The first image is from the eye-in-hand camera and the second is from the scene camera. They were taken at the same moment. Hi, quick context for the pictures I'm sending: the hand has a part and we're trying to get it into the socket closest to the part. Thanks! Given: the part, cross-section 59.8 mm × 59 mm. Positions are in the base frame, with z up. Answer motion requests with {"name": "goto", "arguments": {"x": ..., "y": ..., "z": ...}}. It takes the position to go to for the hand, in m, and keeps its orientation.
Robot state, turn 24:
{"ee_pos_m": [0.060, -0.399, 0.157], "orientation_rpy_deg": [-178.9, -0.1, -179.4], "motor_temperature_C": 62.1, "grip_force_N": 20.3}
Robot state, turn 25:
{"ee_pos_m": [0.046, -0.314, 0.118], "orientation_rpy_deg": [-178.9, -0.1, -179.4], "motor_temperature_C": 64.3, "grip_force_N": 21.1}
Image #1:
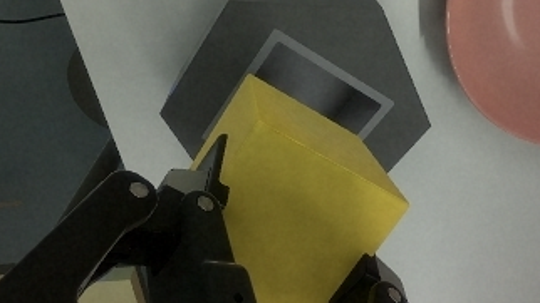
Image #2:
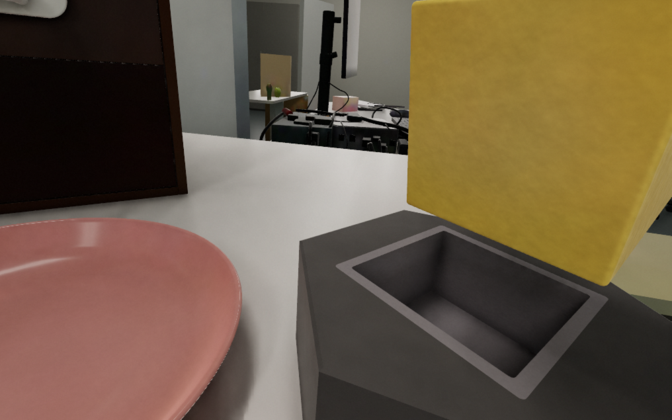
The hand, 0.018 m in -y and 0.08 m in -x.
{"name": "goto", "arguments": {"x": -0.034, "y": -0.332, "z": 0.118}}
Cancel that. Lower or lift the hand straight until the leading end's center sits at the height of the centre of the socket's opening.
{"name": "goto", "arguments": {"x": 0.046, "y": -0.314, "z": 0.082}}
